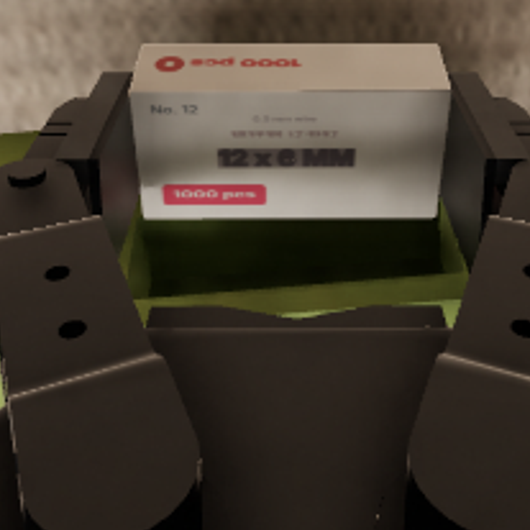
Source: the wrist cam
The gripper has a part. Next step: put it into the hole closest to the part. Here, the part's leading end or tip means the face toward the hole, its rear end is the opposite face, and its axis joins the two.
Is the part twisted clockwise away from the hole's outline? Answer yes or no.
Yes

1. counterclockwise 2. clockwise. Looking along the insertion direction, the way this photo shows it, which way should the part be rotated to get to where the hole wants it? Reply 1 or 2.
1

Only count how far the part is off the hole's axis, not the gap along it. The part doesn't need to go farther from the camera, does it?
No, it doesn't.

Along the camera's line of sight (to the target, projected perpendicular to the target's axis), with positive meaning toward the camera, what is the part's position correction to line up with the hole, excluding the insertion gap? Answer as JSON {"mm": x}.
{"mm": 10.2}

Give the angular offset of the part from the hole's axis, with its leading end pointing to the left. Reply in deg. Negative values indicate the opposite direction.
4.3

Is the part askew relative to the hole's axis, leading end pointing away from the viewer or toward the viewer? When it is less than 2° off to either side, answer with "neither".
neither

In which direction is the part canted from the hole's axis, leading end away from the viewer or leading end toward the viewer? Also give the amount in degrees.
away, 0.7°
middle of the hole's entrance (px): (291, 243)
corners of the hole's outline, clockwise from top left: (136, 216), (441, 191), (465, 272), (123, 300)
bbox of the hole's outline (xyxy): [123, 191, 465, 300]
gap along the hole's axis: 3.2 mm
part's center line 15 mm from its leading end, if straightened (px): (283, 131)
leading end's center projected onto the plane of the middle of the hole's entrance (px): (290, 203)
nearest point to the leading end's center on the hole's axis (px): (290, 230)
